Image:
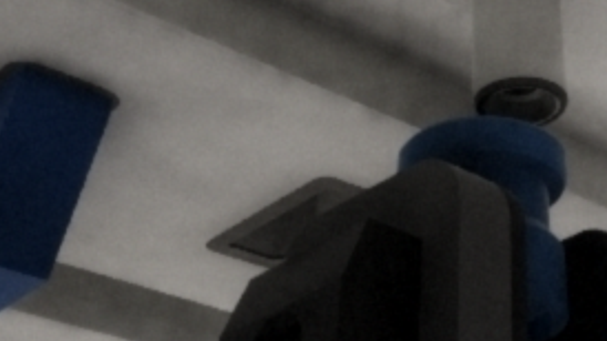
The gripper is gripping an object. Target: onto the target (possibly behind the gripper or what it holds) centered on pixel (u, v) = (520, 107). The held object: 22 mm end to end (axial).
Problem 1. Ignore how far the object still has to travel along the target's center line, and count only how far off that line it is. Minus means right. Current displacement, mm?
3.5 mm

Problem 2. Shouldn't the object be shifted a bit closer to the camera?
Yes

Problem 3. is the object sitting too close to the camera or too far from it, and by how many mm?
too far from the camera, 1.3 mm
